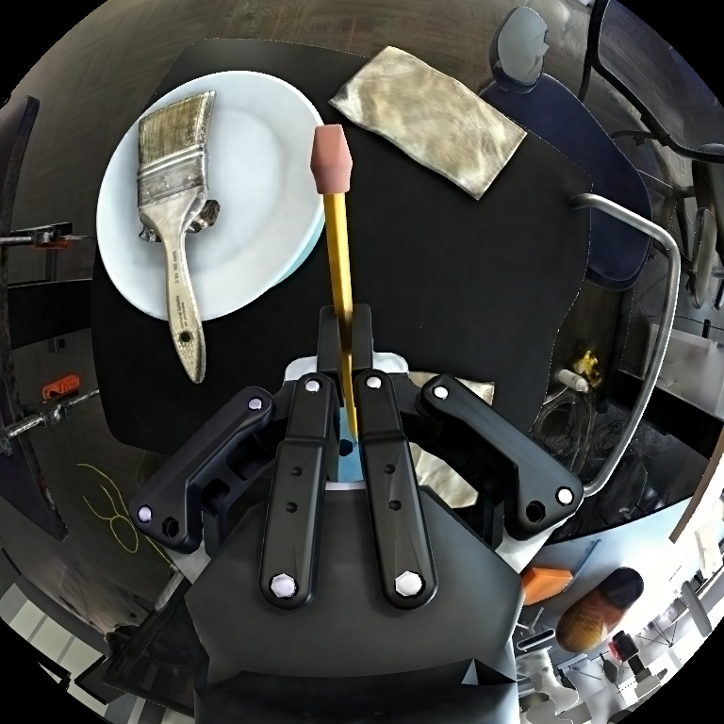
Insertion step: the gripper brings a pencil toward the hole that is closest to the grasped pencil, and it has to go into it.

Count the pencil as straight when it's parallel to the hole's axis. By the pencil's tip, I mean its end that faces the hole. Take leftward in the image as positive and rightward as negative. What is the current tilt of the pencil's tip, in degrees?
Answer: 2°

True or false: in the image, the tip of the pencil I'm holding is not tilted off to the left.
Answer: False

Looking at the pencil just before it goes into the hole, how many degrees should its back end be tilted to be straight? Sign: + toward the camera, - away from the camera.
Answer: +7°

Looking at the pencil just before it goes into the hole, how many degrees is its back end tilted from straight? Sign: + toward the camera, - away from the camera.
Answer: -7°

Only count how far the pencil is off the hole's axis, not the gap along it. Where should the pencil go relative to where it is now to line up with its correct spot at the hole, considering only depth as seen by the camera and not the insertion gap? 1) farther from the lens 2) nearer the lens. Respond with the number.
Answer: 2

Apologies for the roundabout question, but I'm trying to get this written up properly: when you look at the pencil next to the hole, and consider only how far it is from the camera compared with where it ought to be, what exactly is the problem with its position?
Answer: It's too far from the camera

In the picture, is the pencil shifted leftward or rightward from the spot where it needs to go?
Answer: It's shifted rightward.

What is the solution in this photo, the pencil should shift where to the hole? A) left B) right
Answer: A
